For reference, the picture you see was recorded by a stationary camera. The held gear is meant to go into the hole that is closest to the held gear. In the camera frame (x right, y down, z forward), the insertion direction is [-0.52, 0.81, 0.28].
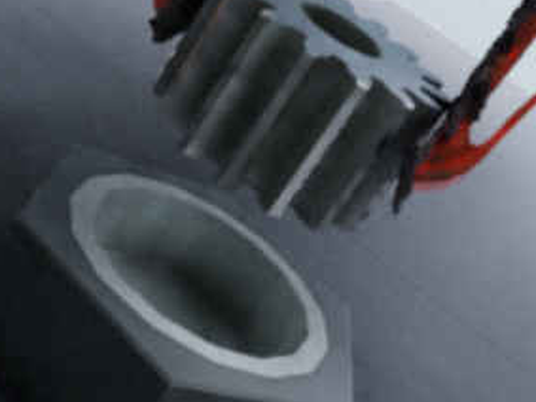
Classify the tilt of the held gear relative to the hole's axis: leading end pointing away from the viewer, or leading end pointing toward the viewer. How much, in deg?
4 degrees away

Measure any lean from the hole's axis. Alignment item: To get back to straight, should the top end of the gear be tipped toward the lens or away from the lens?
The top end should be tipped 4° away from the lens.

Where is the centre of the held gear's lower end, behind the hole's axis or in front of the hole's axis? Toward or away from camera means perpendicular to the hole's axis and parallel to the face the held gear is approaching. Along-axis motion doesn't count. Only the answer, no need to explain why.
Behind

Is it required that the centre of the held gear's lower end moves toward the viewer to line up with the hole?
Yes
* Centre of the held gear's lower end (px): [260, 149]
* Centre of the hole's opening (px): [203, 266]
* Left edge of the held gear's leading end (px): [158, 79]
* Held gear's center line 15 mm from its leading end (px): [307, 79]
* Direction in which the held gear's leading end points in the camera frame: [-0.51, 0.79, 0.34]
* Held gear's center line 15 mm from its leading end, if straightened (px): [308, 77]
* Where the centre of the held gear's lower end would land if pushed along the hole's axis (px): [193, 250]
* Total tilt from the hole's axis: 4 degrees
